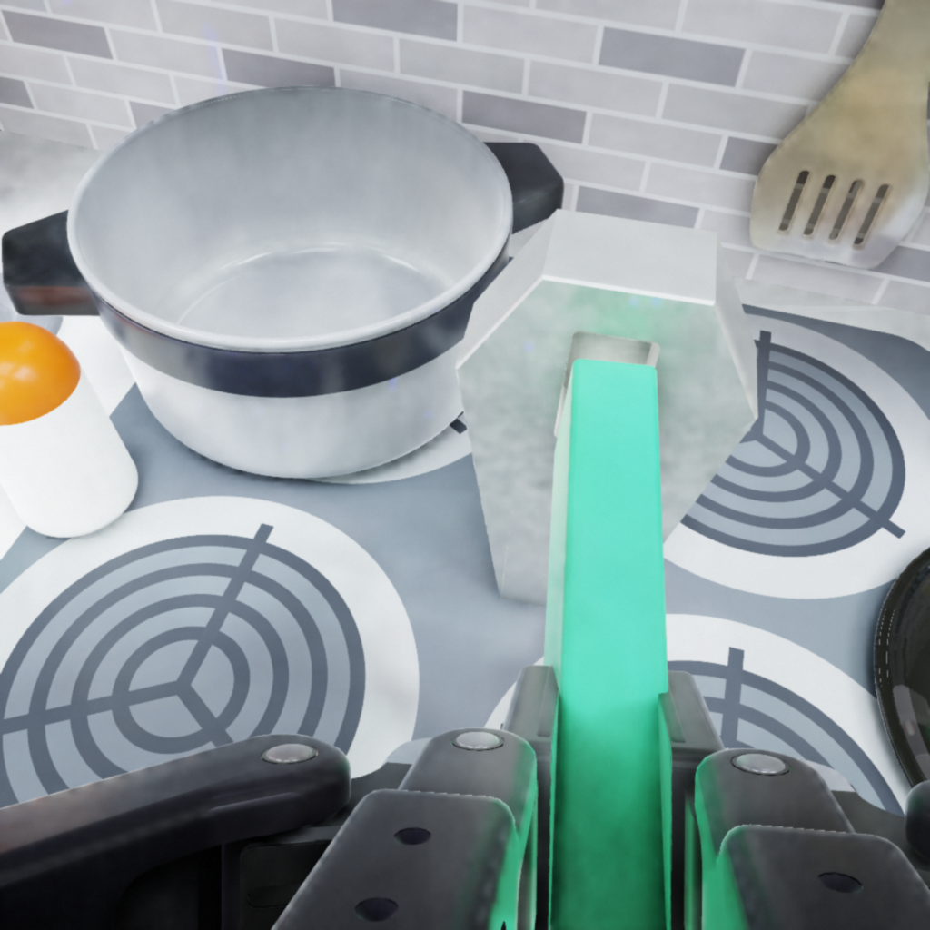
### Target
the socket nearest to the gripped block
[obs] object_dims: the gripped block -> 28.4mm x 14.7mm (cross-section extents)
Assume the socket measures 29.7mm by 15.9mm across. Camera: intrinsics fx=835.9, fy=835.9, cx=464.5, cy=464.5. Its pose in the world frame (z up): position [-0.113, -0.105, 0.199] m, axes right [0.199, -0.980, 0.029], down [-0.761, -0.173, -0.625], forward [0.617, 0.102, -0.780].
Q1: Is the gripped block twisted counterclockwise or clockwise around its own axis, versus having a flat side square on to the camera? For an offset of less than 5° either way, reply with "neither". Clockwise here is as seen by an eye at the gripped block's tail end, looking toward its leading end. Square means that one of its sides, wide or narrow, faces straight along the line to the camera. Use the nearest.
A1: clockwise

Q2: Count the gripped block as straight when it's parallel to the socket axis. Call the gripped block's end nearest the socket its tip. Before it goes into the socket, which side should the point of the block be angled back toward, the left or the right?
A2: It should be angled back toward the right.

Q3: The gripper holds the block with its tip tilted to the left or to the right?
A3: The tip is tilted to the left.

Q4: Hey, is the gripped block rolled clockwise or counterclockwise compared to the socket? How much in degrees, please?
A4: clockwise, 1°

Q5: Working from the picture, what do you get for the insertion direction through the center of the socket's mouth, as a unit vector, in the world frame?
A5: [1.00, 0.00, 0.00]

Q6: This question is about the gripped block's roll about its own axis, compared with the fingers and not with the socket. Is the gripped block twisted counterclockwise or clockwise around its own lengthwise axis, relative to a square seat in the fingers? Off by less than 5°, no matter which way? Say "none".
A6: clockwise

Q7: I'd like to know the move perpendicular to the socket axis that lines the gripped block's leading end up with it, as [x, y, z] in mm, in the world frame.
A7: [0.0, 0.2, 0.0]

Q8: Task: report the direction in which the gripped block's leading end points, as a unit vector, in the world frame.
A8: [0.99, 0.10, 0.07]

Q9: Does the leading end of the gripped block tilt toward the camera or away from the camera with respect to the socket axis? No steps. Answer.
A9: toward

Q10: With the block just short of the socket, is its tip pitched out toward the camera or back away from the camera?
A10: Out toward the camera
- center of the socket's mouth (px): (603, 394)
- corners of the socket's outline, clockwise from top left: (572, 329), (662, 343), (630, 451), (553, 437)
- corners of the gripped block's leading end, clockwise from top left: (573, 354), (658, 362), (626, 457), (553, 450)
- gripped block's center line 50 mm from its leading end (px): (599, 663)
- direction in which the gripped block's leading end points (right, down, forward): [0.10, -0.81, 0.57]
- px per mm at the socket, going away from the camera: 3.7
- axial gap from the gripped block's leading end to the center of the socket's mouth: 4.1 mm
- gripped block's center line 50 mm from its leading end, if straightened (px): (569, 649)
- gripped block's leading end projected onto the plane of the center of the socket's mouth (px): (604, 394)
